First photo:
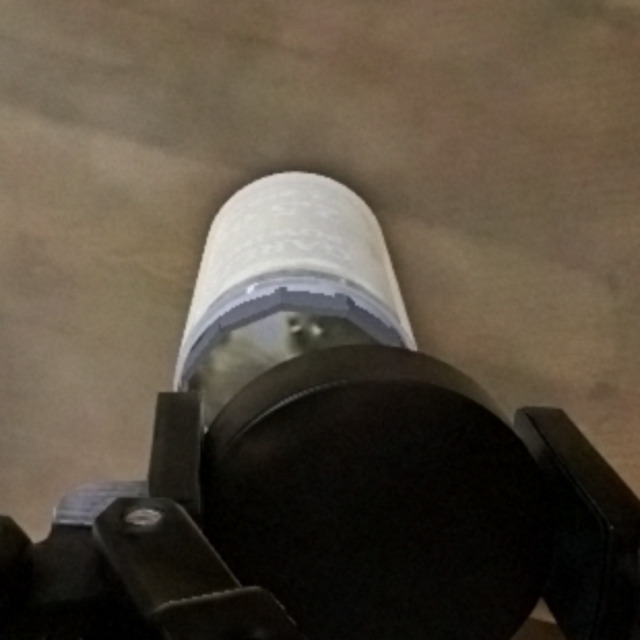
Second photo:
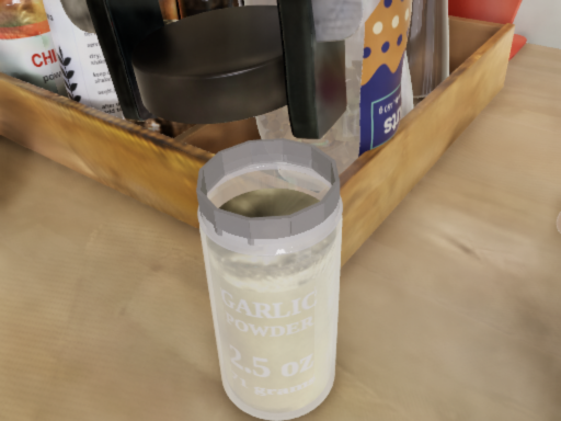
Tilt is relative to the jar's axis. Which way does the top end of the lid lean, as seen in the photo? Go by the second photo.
Left

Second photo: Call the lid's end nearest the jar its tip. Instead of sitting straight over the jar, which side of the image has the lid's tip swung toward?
Right

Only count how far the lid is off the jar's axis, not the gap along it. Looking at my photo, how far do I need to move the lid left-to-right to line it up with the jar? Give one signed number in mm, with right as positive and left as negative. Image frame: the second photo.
+7.9 mm

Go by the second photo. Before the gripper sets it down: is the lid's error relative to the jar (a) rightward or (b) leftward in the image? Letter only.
b

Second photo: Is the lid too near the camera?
No

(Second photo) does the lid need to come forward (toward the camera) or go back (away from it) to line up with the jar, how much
forward, 1.6 mm

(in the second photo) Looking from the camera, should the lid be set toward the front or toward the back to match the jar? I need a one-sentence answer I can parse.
It should be set toward the front.
